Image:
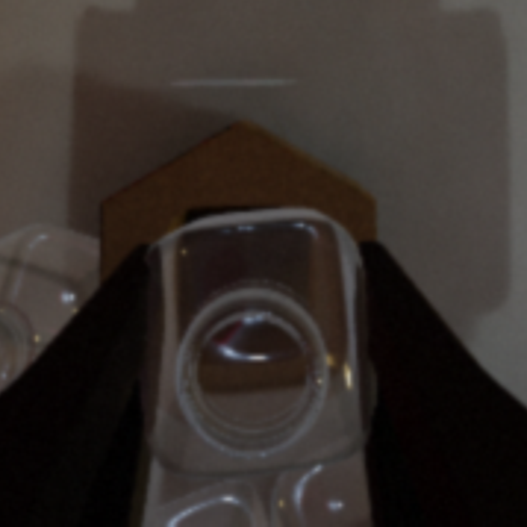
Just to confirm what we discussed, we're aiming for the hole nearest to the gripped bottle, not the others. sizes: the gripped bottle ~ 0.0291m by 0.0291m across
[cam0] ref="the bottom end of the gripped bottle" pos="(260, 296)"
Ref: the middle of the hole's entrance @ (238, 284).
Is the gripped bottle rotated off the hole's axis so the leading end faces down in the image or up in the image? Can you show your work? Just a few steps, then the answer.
Leading end at (260, 296)
50 mm back along its center line: (253, 361)
If it were straight, that would be at (246, 402)
The difference has a component of 40.6 px up in the image
At about 9.6 px/mm, that's 40.6 / 9.6 = 4.2 mm
Its rear end leans asin(4.2 / 50) = 5° that way, so its leading end points down in the image
=> down
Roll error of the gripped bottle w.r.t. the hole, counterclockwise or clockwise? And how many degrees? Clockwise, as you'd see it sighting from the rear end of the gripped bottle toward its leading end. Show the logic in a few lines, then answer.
Across its leading end, its midline runs from (180, 305) to (339, 288)
Matched to the hole, that would run from (180, 297) to (340, 295)
So it's rolled about 5° counterclockwise
=> counterclockwise, 5°
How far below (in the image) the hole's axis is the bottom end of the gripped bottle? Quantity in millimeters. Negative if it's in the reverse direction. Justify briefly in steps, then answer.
Leading end at (260, 296), hole at (238, 284)
Gap along the axis ≈ 20.3 mm
Pushed straight in, it lands at (263, 273)
Its miss has a component of 11.0 px up in the image
Scale that way ≈ 5.23 px/mm
Offset = 11.0 / 5.23 = 2.1 mm
=> -2.1
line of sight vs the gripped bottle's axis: 8°
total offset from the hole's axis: 5.5 mm
